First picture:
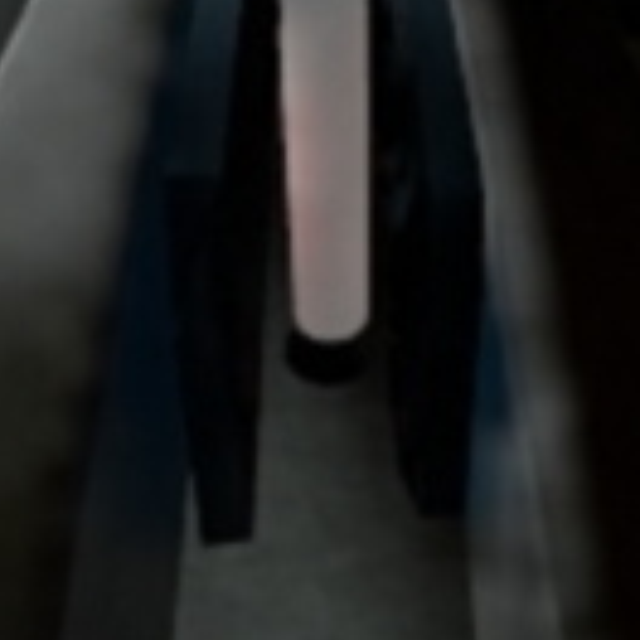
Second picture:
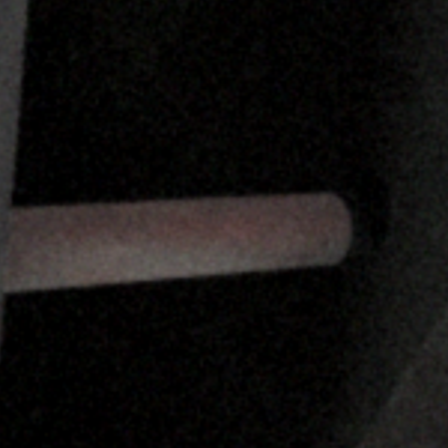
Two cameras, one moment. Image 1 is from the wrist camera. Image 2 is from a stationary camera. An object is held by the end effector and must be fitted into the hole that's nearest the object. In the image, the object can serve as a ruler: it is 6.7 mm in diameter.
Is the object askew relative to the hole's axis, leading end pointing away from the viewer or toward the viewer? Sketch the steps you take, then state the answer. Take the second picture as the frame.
If it were straight, the object would be seen about 56° from end-on
It's seen about 58° from end-on
Its tail end leans 58 - 56 = 2° away from the viewer, so its leading end points toward the viewer
Answer: Toward
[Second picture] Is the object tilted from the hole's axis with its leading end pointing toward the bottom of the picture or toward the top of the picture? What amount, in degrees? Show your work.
Leading end at (335, 228)
20 mm back along its center line: (134, 241)
If it were straight, that would be at (137, 228)
The difference has a component of 13.3 px toward the bottom of the picture
At about 11.71 px/mm, that's 13.3 / 11.71 = 1.1 mm
Its tail end leans asin(1.1 / 20) = 3° that way, so its leading end points toward the top of the picture
Answer: Up, 3°
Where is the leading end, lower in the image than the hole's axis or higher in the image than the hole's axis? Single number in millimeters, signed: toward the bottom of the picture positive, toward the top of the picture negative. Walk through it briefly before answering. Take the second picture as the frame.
Leading end at (335, 228), hole at (364, 211)
Gap along the axis ≈ 2.3 mm
Pushed straight in, it lands at (355, 228)
Its miss has a component of 17.0 px toward the bottom of the picture
Scale that way ≈ 10.54 px/mm
Offset = 17.0 / 10.54 = 1.6 mm
Answer: 1.6
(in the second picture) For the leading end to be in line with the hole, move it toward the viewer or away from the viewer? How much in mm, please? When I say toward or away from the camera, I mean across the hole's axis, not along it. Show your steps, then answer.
The second picture: leading end at (335, 228), hole at (364, 211)
The first picture: leading end at (331, 317), hole at (328, 350)
Let g be the gap along the axis, d the offset away from the second picture's camera, and s the offset downward in the second picture
s ≈ 1.6 mm
In the second picture it looks 2.7 mm out along the axis: 0.82 g + 0.57 d = 2.7
In the first picture it looks 0.4 mm across the axis (right is positive): 0.83 d - 0.55 s = 0.4
Solving: g = 2.2 mm, d = 1.5 mm
Answer: Toward, 1.5 mm
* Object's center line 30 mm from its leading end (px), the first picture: (324, 61)
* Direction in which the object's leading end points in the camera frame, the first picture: [0.02, 0.82, 0.57]
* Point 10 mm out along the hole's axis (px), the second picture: (272, 210)
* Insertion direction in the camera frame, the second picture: [0.73, 0.02, 0.68]
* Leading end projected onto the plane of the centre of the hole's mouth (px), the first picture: (331, 331)
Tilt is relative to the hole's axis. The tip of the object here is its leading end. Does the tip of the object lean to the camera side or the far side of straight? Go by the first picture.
It leans to the camera side, by 4°.
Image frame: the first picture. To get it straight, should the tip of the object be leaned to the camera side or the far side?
Lean it 4° to the far side.
